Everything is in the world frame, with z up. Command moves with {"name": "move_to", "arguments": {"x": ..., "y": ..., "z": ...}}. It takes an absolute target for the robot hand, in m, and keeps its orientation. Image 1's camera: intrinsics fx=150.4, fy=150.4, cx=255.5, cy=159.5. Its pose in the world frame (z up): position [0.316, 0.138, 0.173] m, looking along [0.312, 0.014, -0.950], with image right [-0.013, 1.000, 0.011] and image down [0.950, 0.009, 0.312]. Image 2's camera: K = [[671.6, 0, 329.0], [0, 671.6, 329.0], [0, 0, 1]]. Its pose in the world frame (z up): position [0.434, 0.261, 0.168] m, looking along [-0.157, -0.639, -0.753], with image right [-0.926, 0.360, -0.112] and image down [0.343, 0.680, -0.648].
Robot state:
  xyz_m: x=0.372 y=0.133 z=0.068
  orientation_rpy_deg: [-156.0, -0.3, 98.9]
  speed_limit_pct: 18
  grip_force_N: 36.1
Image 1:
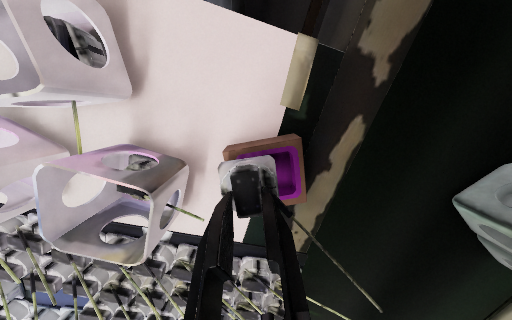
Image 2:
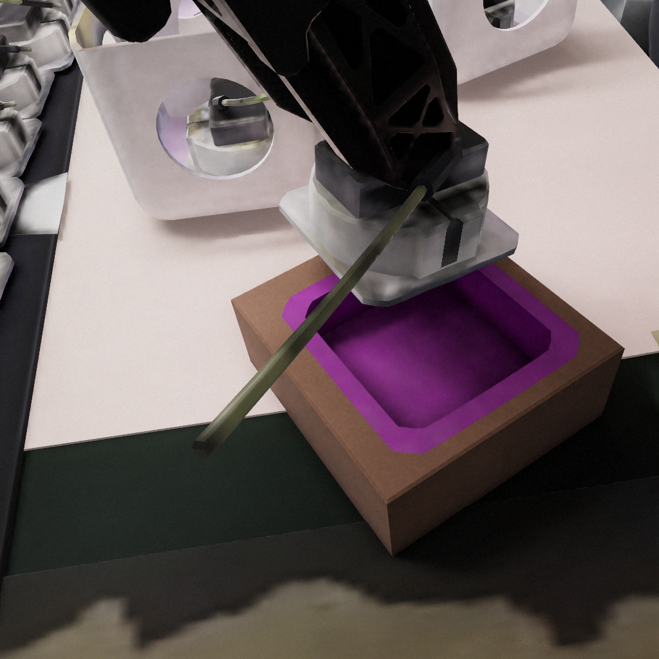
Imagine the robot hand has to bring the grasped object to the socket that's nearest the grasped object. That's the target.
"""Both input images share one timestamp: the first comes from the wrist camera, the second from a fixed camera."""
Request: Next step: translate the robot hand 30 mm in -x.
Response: {"name": "move_to", "arguments": {"x": 0.342, "y": 0.133, "z": 0.068}}
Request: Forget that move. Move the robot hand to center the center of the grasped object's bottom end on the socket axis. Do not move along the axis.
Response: {"name": "move_to", "arguments": {"x": 0.374, "y": 0.153, "z": 0.068}}
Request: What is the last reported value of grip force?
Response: 36.1 N
